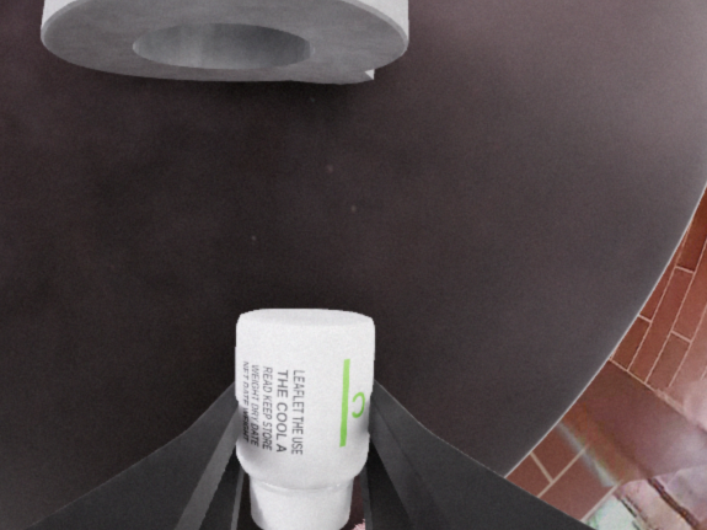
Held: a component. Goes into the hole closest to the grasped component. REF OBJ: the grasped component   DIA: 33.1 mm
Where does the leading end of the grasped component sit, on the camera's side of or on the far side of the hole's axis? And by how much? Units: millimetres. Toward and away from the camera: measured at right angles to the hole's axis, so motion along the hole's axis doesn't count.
far side, 3.9 mm
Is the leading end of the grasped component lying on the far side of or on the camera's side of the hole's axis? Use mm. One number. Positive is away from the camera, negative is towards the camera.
3.9
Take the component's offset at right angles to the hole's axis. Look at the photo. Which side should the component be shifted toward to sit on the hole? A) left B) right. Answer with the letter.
A
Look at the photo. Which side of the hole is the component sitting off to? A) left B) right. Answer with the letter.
B
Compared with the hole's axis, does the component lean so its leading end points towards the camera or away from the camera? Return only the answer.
away
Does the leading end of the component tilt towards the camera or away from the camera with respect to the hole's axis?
away
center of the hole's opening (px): [223, 50]
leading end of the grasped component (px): [306, 313]
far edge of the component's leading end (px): [300, 307]
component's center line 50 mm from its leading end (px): [300, 497]
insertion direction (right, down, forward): [0.03, -0.99, -0.17]
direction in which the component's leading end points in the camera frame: [0.03, -0.99, 0.10]
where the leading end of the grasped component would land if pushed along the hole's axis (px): [313, 57]
